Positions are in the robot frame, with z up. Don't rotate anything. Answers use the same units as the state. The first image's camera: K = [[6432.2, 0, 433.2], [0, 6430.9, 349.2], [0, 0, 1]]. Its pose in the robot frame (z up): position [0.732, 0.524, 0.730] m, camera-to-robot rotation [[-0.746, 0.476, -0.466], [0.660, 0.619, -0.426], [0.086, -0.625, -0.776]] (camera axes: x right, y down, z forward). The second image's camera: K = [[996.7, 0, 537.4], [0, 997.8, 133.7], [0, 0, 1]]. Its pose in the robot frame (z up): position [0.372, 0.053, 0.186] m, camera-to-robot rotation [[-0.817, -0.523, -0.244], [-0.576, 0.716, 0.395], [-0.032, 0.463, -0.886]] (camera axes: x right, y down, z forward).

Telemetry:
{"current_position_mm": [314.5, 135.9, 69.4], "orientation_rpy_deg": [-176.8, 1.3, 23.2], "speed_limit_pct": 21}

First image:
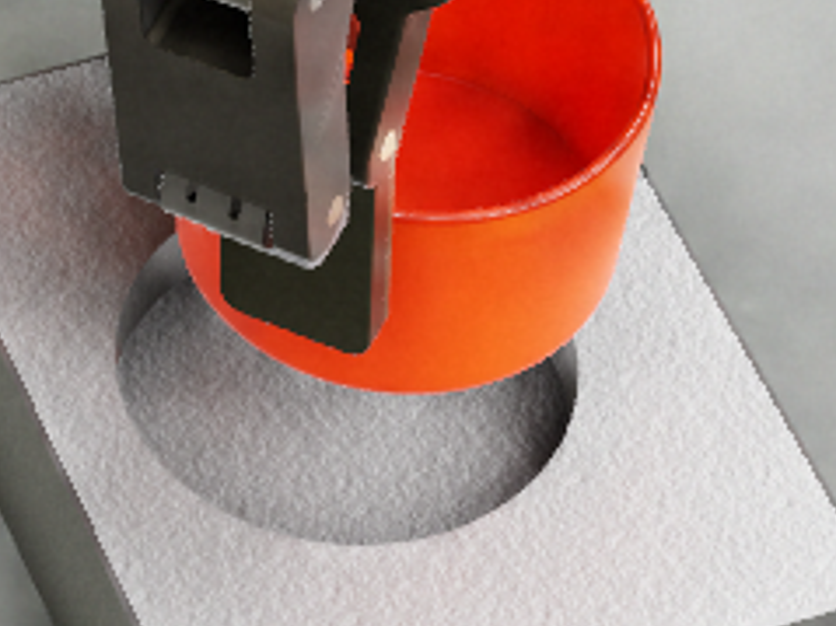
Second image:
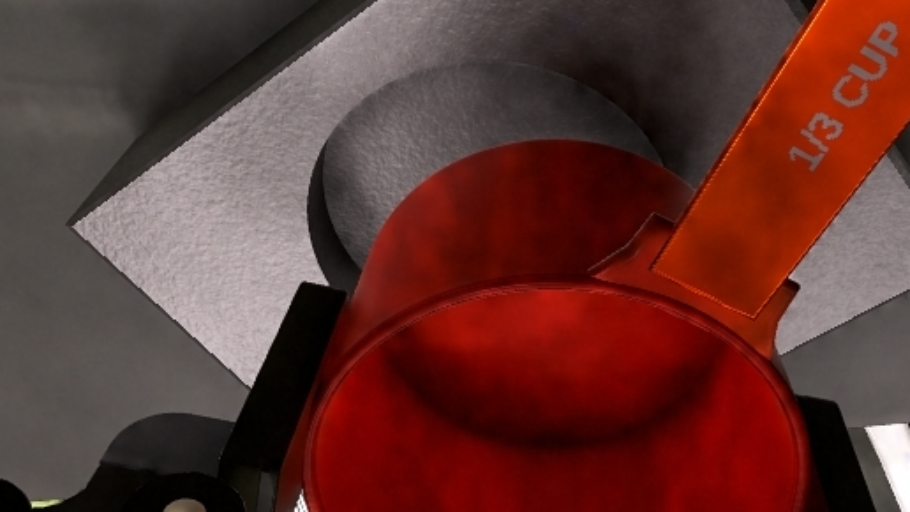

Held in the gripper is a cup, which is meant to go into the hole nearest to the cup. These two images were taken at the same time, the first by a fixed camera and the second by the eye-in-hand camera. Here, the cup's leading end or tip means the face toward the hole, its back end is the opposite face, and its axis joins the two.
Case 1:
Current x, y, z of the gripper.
[314.5, 135.9, 69.4]
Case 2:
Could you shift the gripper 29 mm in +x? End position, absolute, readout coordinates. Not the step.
[343.5, 135.9, 69.4]
